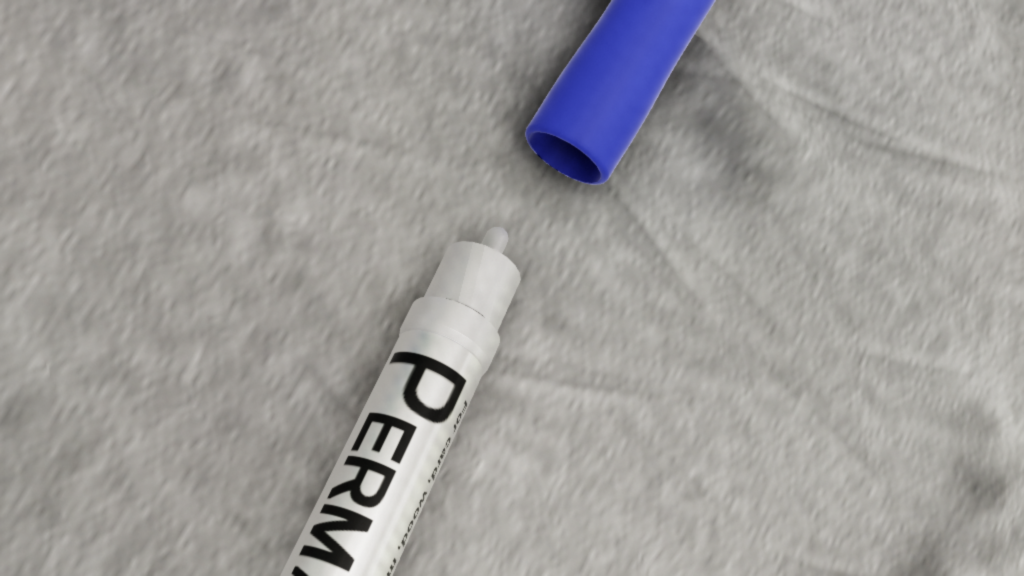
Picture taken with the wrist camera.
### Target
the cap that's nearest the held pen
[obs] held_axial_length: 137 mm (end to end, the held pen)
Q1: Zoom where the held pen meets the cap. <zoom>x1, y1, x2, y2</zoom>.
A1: <zoom>190, 40, 630, 480</zoom>
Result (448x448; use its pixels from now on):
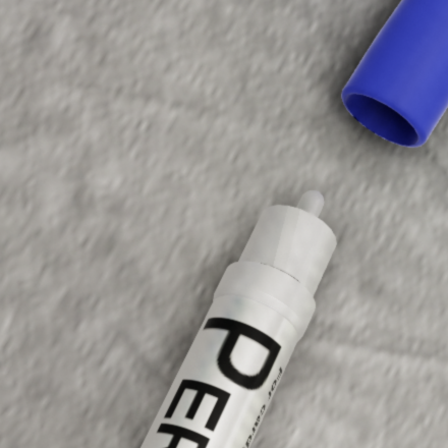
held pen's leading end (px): [316, 192]
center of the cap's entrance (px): [381, 120]
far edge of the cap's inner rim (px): [373, 132]
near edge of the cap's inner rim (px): [390, 107]
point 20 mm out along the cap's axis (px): [320, 216]
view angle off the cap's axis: 70°
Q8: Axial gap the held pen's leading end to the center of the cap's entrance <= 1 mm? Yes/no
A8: no
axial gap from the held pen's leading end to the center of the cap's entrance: 18.2 mm
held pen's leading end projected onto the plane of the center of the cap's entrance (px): [373, 103]
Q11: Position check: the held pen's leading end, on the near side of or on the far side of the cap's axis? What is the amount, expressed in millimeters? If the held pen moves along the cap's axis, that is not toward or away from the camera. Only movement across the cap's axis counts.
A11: 4.7 mm to the near side
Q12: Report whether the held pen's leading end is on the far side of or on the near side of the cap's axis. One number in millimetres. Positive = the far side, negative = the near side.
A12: -4.7
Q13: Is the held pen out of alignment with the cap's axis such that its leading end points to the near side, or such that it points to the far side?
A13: far side
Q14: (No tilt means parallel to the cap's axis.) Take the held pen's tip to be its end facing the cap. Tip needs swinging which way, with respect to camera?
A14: Toward the camera.
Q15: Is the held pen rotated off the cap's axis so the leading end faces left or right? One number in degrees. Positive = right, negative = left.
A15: -6
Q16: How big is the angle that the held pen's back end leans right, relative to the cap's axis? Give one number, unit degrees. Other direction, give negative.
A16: 6
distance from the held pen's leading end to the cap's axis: 5.4 mm
